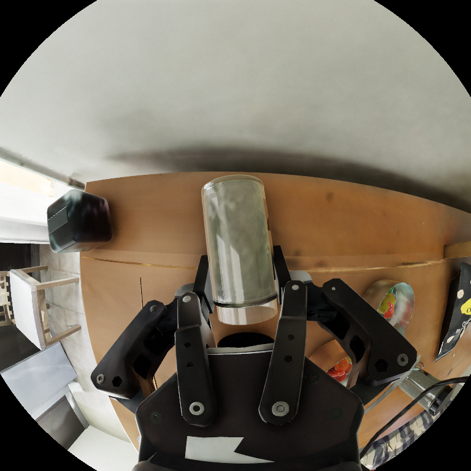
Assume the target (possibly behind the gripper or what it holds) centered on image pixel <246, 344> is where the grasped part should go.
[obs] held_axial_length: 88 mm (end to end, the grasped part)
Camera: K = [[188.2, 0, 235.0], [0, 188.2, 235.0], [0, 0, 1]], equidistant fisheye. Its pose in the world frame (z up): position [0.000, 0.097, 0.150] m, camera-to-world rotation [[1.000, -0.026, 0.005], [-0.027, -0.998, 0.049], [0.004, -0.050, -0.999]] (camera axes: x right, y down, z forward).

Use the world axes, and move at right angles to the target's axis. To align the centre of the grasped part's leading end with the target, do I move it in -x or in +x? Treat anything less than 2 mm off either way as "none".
none

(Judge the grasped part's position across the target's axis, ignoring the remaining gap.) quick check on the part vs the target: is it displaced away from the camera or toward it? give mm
toward the camera, 6.7 mm

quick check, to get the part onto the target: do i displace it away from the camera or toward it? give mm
away from the camera, 6.7 mm

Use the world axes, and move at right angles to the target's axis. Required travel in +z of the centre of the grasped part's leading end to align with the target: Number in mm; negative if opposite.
-6.7

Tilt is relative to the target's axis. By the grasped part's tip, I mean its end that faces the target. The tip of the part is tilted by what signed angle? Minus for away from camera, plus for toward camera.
+2.9°

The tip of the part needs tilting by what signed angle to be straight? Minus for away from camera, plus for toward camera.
-2.9°

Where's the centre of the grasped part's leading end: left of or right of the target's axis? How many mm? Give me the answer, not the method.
1.0 mm right

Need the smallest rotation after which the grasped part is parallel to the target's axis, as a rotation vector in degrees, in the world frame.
[3, 0, -5]

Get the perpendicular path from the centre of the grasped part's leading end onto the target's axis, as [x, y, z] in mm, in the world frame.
[-0.6, 0.0, -6.7]
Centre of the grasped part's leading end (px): [247, 314]
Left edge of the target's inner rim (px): [218, 344]
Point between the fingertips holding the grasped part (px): [242, 260]
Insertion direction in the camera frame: [0.03, 1.00, -0.06]
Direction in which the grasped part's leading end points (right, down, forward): [0.12, 0.99, -0.11]
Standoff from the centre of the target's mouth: 27.8 mm
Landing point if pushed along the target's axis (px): [248, 348]
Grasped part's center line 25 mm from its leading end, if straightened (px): [247, 278]
